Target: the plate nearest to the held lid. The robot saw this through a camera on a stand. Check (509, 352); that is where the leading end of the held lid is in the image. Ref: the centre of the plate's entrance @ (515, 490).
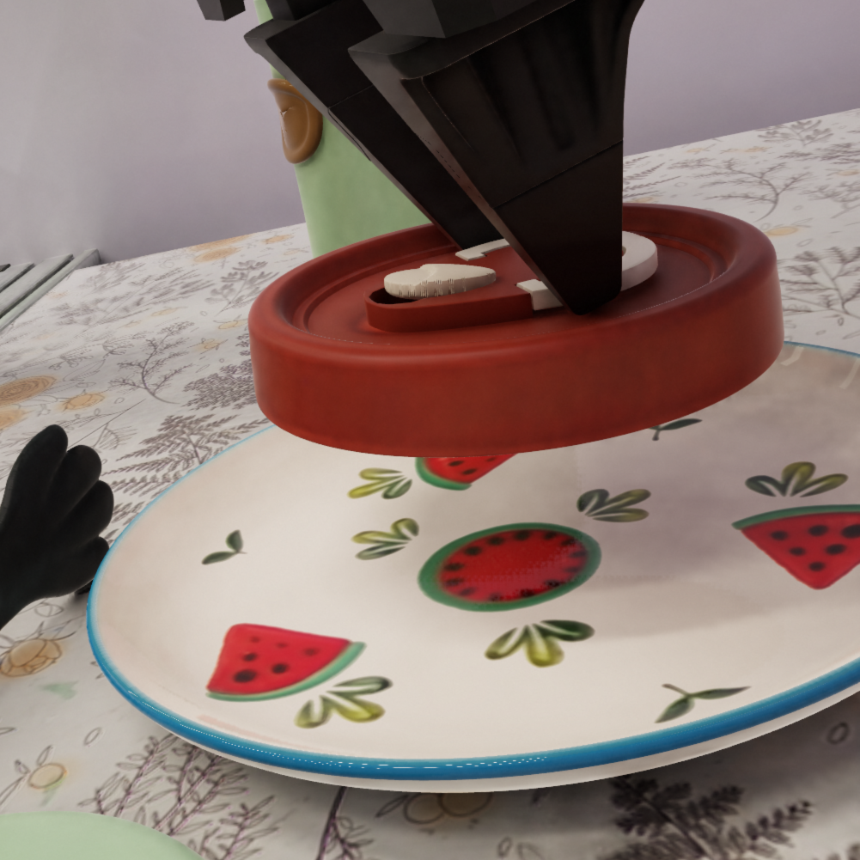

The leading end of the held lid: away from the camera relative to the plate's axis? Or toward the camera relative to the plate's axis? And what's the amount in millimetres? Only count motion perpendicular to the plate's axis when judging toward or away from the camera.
8.5 mm away
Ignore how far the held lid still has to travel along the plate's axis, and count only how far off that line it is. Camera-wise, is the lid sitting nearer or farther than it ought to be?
farther
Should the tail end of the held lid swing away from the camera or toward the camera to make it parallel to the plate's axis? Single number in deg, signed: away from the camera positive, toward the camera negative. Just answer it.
+0.7
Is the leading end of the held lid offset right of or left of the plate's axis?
right
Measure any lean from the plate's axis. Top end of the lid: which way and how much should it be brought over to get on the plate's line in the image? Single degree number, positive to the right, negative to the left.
-3.7°
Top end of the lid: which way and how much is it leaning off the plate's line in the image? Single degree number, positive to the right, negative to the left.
3.7°
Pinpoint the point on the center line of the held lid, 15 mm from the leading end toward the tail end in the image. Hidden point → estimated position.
(502, 288)
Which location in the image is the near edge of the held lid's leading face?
(529, 452)
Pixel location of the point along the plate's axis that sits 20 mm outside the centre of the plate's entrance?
(501, 411)
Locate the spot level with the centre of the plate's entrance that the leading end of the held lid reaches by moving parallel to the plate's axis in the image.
(530, 472)
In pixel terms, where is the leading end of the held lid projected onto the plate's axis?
(492, 367)
